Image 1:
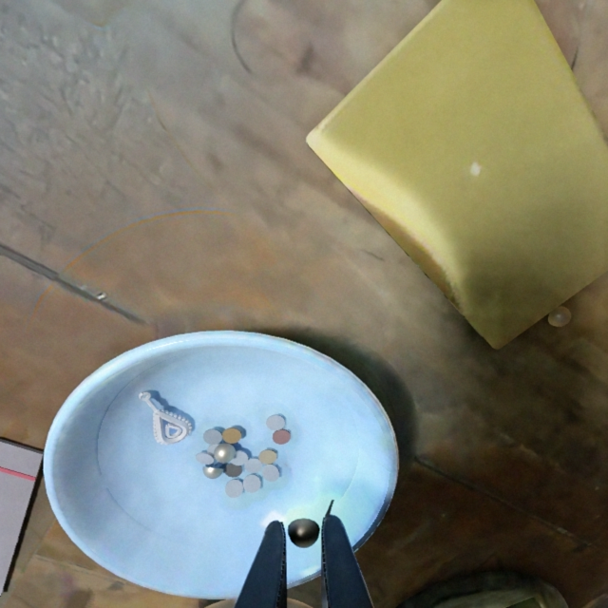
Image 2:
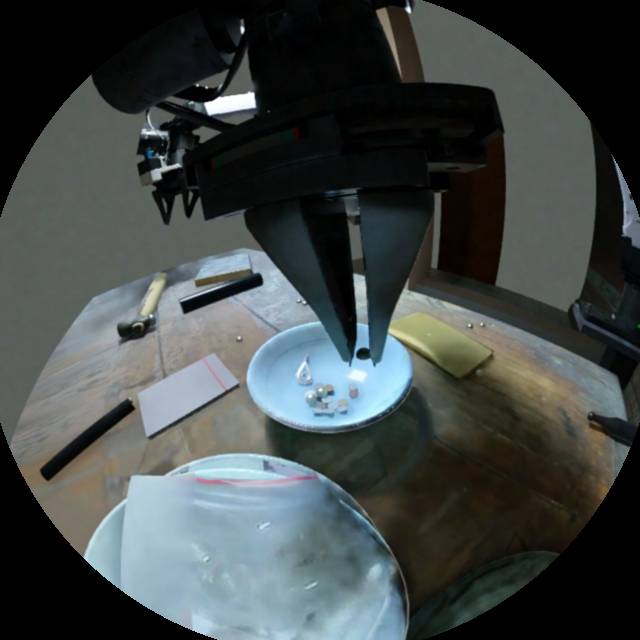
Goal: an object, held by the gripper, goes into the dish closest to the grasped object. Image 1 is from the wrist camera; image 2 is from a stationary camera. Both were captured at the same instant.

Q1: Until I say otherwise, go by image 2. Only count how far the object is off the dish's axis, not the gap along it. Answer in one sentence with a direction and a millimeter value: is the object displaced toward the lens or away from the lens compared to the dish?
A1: It is displaced 8 mm toward the lens.

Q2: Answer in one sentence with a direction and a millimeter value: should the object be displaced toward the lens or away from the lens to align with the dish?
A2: It should be displaced 8 mm away from the lens.
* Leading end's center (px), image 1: [303, 529]
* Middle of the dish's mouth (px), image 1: [229, 490]
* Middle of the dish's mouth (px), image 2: [329, 360]
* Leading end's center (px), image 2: [363, 355]
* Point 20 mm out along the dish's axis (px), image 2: [328, 329]
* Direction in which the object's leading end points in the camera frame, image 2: [0.16, 0.87, 0.47]
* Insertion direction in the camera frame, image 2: [0.06, 0.88, 0.47]
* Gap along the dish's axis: 9 mm
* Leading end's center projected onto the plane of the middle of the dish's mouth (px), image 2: [363, 369]
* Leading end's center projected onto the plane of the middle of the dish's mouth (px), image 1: [300, 496]

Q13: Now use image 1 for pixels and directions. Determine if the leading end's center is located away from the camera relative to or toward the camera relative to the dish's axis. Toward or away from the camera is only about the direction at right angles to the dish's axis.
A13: Away

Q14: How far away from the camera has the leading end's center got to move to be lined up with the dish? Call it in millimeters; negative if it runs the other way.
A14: -3
